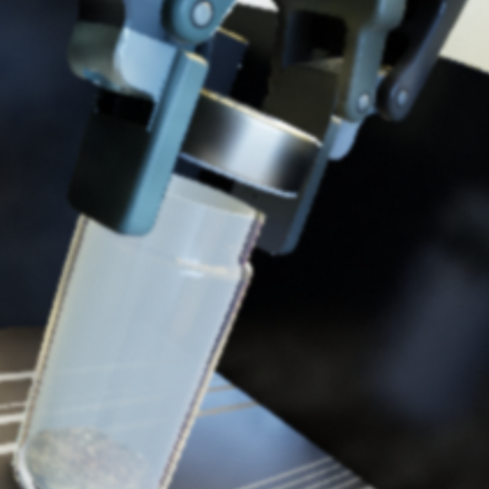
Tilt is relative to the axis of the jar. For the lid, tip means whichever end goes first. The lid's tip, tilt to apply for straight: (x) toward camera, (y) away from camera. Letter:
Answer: x
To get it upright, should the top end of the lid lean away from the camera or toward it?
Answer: away
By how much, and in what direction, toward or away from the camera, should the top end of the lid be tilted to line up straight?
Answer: 2° away from the camera
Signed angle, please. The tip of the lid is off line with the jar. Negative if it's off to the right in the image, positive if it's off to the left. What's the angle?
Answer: 3°
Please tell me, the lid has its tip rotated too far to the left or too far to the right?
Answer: Too far to the left.
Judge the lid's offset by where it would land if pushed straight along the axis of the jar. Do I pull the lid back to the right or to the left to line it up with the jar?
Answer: left
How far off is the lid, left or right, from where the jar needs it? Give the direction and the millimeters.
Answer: 2.2 mm right
